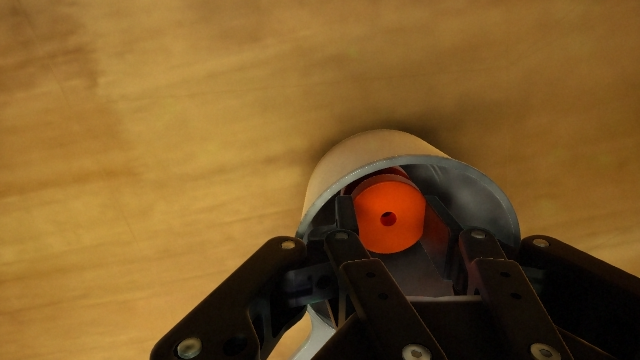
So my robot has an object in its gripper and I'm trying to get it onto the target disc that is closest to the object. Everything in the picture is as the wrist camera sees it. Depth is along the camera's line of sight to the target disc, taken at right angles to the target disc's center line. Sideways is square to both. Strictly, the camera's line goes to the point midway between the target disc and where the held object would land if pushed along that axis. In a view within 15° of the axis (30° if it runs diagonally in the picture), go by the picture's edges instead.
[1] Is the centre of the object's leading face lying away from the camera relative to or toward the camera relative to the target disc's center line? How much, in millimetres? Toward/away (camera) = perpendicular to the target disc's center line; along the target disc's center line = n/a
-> away, 2.0 mm
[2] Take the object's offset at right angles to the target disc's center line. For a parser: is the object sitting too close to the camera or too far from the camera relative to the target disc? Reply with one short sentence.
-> It is too far from the camera.
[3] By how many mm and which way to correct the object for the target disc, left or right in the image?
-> 0.9 mm left
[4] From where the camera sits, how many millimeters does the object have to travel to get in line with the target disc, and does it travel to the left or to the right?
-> 0.9 mm, to the left
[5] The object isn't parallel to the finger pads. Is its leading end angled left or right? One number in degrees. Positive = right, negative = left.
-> 1
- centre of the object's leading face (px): x=384, y=209
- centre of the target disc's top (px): x=379, y=201
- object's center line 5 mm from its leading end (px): x=386, y=214
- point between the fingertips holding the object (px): x=384, y=213
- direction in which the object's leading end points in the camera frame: [0.00, -0.35, 0.94]
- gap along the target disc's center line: 5.5 mm
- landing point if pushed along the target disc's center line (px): x=382, y=204
